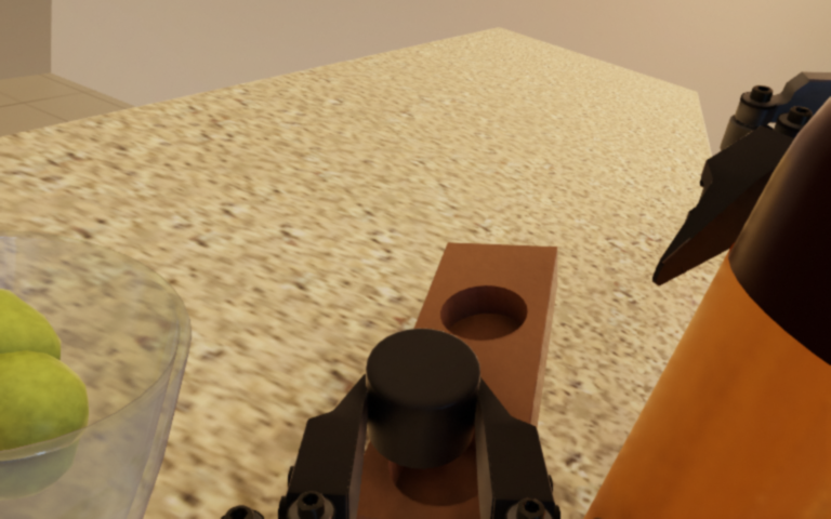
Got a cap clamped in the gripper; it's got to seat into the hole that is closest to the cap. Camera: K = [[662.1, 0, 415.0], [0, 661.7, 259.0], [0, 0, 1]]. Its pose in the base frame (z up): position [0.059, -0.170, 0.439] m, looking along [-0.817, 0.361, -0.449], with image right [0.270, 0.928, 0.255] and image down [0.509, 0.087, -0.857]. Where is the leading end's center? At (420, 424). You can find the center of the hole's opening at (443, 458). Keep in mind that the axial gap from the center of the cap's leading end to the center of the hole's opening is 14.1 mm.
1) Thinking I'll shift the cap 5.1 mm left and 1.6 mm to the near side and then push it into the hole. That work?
Not yet. That move goes the wrong way. Swing the cap's back end 9 degrees left, pivoting on its leading end. Move the cap 5.1 mm right and 1.6 mm to the near side. Then push it straight in.

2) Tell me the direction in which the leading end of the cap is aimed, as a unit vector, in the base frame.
[-0.06, 0.25, -0.97]

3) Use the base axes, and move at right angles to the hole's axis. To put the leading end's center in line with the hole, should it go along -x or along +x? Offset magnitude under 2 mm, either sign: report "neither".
+x

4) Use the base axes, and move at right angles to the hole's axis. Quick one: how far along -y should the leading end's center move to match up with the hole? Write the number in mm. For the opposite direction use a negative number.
-4.4

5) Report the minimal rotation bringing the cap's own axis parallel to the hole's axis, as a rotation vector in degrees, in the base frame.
[8, -3, -1]

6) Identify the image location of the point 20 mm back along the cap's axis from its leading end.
(422, 374)

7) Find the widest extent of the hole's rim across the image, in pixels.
111 px

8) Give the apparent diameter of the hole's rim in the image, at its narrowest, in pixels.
89 px

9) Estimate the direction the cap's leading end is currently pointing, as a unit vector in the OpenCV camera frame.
[-0.03, 0.82, 0.57]

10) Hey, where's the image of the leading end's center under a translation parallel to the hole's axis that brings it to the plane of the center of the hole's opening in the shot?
(425, 456)

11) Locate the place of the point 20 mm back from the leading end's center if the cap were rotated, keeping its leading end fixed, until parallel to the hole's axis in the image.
(411, 373)
